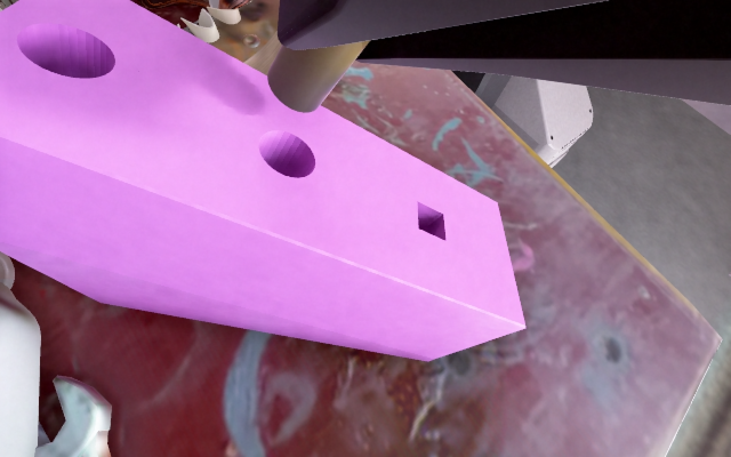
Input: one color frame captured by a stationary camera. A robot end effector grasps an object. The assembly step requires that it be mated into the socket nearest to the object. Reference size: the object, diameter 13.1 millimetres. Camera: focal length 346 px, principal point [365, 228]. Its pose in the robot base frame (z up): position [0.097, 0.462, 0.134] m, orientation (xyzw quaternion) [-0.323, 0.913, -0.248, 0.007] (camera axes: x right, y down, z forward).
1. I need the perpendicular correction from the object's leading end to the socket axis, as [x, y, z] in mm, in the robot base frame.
[-7.9, 4.5, -0.6]
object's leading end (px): [295, 88]

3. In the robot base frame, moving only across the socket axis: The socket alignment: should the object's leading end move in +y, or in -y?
+y

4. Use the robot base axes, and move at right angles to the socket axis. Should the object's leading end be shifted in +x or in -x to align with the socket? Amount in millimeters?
8 mm -x

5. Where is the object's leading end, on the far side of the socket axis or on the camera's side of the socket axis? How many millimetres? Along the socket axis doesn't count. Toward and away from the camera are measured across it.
7 mm to the far side

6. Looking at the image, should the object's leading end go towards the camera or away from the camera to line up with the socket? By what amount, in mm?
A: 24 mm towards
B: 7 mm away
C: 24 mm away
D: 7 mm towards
D
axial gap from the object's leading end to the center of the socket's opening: 12 mm
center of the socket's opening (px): [288, 153]
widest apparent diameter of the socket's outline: 62 px
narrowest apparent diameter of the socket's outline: 40 px

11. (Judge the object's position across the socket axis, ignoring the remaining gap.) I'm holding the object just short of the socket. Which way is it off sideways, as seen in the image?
Left.

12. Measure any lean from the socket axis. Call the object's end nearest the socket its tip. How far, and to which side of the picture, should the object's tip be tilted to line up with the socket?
5.0° to the right

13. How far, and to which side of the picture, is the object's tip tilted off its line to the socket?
5.0° to the left

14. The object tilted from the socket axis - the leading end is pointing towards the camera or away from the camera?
away

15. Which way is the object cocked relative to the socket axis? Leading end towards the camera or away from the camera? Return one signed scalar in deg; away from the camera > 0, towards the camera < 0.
+7.4
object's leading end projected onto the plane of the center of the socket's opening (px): [276, 124]
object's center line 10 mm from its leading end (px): [315, 56]

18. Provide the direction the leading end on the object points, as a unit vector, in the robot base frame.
[0.38, 0.24, -0.90]
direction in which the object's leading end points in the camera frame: [-0.57, 0.35, 0.74]
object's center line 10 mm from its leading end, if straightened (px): [313, 51]
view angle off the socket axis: 47.4°
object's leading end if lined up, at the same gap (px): [308, 118]
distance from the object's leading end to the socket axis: 9 mm
